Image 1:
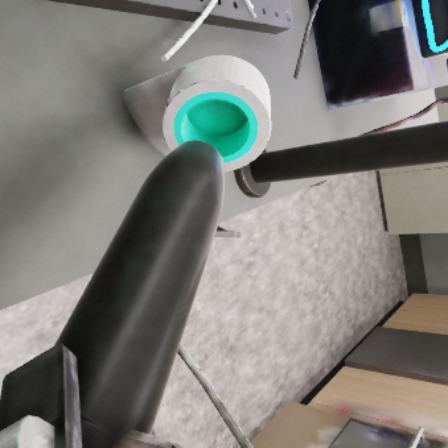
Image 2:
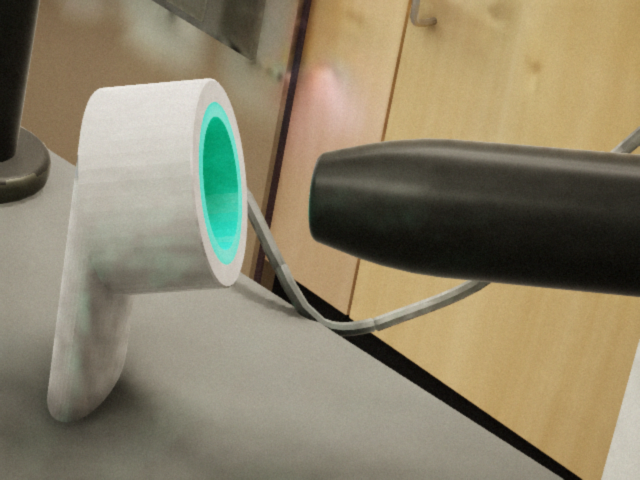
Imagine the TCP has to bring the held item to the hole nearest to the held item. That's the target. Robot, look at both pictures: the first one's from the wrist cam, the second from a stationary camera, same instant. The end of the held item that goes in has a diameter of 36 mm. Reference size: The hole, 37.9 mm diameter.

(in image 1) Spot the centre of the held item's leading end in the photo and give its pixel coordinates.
[199, 158]

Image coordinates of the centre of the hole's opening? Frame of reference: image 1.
[214, 129]

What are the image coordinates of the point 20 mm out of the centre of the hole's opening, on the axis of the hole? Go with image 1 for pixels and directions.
[211, 149]

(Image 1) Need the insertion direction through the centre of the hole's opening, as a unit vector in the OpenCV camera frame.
[0.23, -0.63, 0.74]

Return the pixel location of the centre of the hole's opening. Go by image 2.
[221, 183]

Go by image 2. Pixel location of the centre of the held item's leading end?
[315, 196]

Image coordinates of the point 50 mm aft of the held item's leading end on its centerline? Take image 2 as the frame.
[492, 212]

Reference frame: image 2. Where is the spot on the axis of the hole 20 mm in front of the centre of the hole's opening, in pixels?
[289, 177]

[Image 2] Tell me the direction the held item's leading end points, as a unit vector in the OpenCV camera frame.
[-0.98, -0.09, 0.16]

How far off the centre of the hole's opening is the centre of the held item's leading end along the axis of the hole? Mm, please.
27 mm

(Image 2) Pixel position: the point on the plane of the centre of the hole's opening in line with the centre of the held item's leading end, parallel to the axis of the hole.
[222, 203]

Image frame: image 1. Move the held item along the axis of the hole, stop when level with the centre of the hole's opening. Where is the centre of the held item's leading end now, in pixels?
[204, 131]

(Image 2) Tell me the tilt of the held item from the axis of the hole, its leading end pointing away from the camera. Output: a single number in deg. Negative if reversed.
-3

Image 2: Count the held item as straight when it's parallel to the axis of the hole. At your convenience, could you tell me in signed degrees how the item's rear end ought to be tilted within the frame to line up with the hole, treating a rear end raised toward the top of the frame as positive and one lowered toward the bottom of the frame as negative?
+9°

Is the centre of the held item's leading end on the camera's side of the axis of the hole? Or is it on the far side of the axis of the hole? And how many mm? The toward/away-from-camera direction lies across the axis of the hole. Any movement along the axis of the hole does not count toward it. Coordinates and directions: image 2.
0 mm

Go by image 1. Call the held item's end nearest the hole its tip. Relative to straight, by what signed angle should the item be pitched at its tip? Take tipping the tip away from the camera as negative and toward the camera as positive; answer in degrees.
-5°
